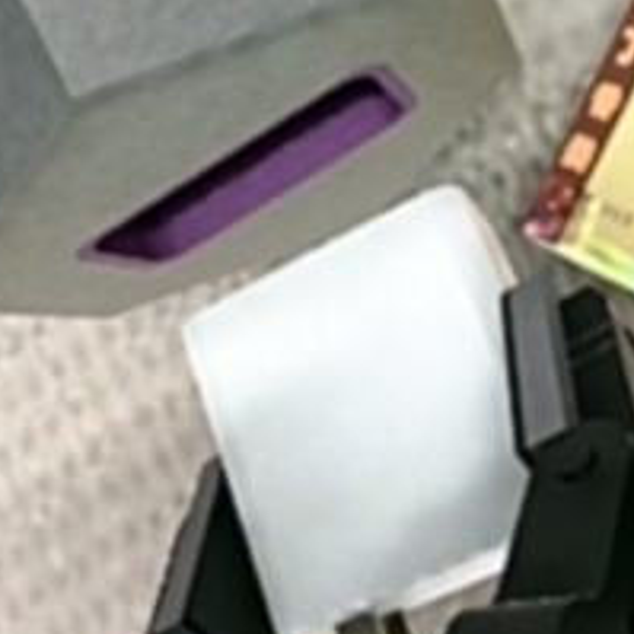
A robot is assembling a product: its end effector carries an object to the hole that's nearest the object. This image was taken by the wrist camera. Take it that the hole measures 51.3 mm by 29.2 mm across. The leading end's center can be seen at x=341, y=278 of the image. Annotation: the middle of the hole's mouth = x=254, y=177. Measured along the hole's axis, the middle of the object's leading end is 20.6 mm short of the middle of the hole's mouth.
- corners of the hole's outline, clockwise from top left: x=79, y=250, x=365, y=67, x=410, y=112, x=166, y=263
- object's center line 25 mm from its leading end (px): x=395, y=417
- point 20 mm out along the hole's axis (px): x=311, y=285
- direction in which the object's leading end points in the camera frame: [-0.34, -0.87, 0.36]
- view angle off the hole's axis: 72 degrees
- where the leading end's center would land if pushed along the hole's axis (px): x=282, y=169
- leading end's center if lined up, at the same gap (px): x=313, y=288
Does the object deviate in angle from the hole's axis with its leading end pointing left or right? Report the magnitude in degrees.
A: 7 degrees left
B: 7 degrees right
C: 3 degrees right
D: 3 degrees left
B
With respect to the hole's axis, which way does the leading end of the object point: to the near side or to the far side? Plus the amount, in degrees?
far side, 14 degrees
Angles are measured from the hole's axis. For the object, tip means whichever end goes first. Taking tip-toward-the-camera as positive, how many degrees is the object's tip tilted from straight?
-14 degrees
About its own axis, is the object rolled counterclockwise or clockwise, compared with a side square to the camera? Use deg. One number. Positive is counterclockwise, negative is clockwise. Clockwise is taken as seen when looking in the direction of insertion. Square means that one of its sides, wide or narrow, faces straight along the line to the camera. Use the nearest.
14
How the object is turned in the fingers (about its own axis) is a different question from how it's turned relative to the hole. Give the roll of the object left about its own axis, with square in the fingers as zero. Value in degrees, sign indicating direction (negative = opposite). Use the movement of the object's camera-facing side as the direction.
-10
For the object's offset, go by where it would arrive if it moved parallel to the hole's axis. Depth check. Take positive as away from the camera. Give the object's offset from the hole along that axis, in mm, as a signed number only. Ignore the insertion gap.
+3.3
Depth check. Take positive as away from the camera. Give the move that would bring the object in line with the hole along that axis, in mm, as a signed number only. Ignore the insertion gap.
-3.3
